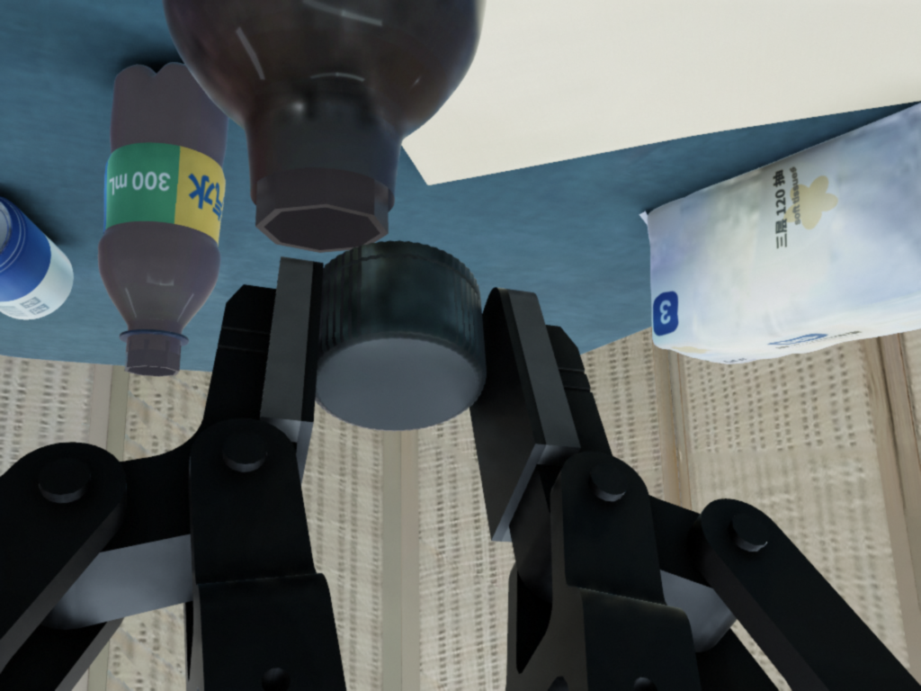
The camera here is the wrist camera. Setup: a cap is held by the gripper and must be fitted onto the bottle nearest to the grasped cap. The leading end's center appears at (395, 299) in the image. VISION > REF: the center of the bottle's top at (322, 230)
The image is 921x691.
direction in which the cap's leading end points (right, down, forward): [-0.06, -0.79, 0.61]

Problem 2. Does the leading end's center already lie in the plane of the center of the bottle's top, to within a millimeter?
no
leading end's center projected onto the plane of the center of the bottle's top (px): (396, 217)
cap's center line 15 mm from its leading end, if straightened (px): (395, 382)

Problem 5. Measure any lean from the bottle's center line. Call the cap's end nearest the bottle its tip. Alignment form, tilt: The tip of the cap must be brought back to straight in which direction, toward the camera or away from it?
The tip must be brought back 24° toward the camera.

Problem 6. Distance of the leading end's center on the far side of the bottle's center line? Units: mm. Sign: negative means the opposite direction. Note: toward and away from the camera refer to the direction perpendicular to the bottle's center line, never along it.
-7.6

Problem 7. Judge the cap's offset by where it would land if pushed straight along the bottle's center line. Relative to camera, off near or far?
Near

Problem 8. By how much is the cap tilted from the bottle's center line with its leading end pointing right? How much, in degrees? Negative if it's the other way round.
0
